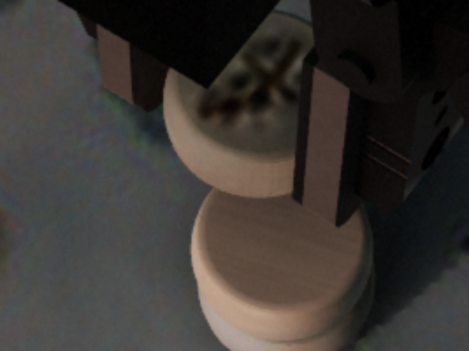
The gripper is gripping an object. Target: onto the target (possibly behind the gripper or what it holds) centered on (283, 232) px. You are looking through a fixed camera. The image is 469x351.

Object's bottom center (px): (257, 122)
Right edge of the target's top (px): (371, 238)
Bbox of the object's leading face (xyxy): [166, 45, 348, 201]
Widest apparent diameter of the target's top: 175 px
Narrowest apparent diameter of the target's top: 158 px
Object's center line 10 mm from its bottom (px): (260, 82)
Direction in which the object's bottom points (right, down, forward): [-0.03, 0.47, 0.88]
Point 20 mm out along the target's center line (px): (288, 164)
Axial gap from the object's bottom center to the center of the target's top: 14.3 mm
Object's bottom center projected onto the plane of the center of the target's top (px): (255, 172)
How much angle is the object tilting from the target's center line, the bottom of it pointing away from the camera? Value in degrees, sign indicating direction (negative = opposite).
-3
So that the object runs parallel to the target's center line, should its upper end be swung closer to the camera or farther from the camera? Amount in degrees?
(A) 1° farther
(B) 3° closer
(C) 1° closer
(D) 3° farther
B
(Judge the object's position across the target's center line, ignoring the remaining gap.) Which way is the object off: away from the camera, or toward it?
away
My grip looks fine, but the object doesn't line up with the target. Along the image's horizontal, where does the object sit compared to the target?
To the left of it.
